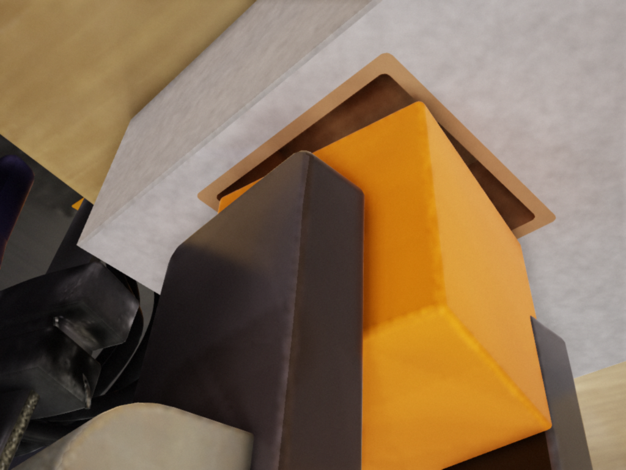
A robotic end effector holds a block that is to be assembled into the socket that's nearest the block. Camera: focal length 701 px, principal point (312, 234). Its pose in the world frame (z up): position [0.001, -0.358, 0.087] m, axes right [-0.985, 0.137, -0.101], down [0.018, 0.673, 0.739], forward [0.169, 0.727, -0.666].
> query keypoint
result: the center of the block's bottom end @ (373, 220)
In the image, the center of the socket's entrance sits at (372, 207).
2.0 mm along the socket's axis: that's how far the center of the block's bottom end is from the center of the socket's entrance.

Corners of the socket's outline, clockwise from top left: (214, 197), (385, 71), (537, 217), (364, 303)
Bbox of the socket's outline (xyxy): [214, 71, 537, 303]
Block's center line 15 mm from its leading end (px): (376, 325)
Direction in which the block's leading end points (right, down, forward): [0.04, -0.74, 0.67]
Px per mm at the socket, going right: 8.4
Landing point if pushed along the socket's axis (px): (374, 208)
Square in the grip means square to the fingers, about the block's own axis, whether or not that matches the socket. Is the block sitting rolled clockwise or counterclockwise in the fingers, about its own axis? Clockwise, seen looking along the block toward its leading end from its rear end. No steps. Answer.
Clockwise
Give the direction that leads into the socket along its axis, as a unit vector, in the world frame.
[0.00, 0.00, -1.00]
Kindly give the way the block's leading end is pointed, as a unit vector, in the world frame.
[0.06, 0.00, -1.00]
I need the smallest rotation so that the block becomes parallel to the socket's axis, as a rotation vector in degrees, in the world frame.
[0, 4, 0]
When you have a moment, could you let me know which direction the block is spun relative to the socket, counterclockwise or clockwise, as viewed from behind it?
Clockwise
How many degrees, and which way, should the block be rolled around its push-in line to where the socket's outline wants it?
11° counterclockwise.
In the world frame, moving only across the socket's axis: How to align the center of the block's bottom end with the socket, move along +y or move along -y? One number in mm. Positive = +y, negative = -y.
-0.3
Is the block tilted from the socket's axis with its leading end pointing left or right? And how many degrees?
4° left
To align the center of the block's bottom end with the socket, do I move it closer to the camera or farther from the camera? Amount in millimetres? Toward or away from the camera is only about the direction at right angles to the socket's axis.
0.3 mm closer
